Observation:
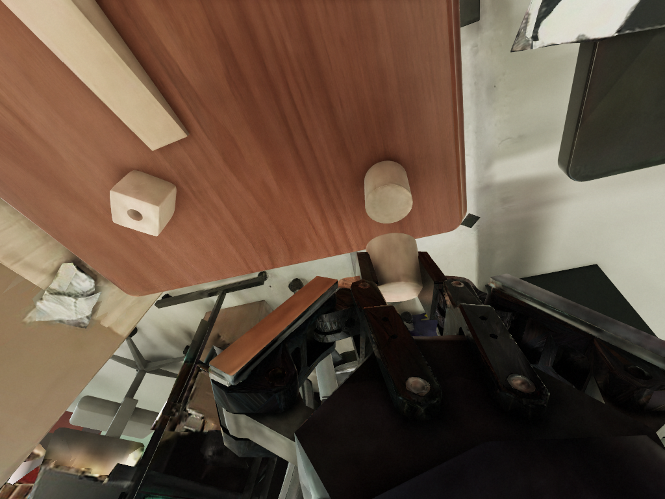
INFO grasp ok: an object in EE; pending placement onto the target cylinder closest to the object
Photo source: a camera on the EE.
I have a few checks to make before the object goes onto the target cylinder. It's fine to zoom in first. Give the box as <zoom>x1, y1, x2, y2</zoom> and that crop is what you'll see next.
<zoom>300, 130, 480, 310</zoom>
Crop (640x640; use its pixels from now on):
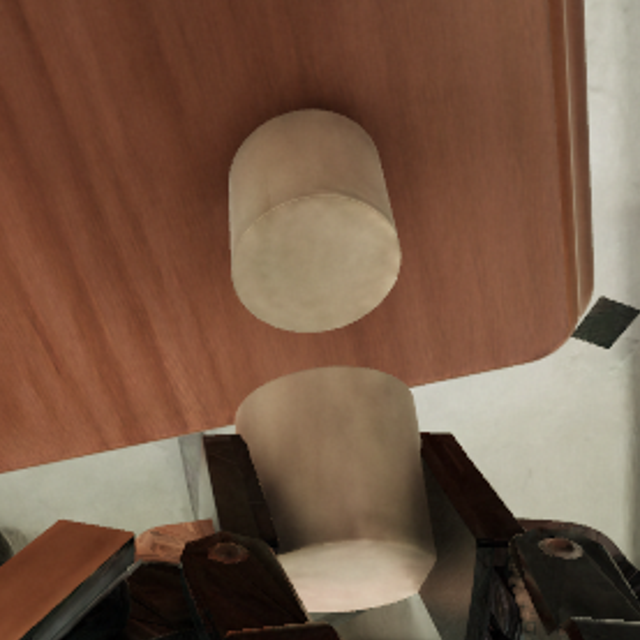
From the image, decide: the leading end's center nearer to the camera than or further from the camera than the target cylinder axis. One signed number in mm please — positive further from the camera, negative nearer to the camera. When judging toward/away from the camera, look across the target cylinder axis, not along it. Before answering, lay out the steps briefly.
Leading end at [323, 412], target cylinder at [315, 268]
Gap along the axis ≈ 23.3 mm
Pushed straight on, it lands at [311, 324]
Its miss has a component of 54.8 px further from the camera
Scale that way ≈ 4.54 px/mm
Offset = 54.8 / 4.54 = 12.1 mm
Answer: 12.1
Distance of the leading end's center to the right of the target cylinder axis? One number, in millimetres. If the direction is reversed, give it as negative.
-2.1
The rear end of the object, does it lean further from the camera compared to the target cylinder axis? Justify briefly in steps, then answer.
Leading end at [323, 412]
20 mm back along its center line: [337, 524]
If it were straight, that would be at [335, 503]
The difference has a component of 24.7 px further from the camera
At about 4.34 px/mm, that's 24.7 / 4.34 = 5.7 mm
Its rear end leans asin(5.7 / 20) = 17° that way, so its leading end points nearer to the camera
Answer: Yes
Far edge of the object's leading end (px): [329, 453]
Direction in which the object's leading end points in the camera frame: [-0.01, -0.86, 0.50]
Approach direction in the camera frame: [0.05, -0.69, 0.72]
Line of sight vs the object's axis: 60°
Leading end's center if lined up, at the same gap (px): [328, 355]
